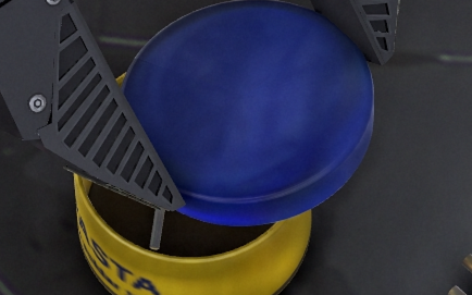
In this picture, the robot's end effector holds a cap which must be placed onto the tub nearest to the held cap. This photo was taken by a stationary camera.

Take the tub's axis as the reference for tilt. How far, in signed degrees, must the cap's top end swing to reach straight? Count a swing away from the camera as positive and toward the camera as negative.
-8°

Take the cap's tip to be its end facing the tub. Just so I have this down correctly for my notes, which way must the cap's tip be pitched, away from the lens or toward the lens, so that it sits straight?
Away

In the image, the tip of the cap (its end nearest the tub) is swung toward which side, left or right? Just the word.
right

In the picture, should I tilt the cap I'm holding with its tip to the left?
Yes

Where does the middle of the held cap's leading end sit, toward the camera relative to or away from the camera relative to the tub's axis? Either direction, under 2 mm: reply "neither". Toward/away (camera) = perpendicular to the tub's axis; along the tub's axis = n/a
neither

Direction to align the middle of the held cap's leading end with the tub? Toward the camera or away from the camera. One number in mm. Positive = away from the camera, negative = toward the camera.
-1.0
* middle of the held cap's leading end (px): (250, 127)
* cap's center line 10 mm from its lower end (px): (245, 105)
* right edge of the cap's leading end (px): (374, 119)
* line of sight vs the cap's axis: 38°
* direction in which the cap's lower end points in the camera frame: [0.16, 0.58, 0.80]
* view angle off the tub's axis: 29°
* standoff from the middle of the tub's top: 14.8 mm
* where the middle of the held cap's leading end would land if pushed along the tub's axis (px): (249, 153)
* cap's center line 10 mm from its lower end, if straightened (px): (250, 109)
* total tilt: 11°
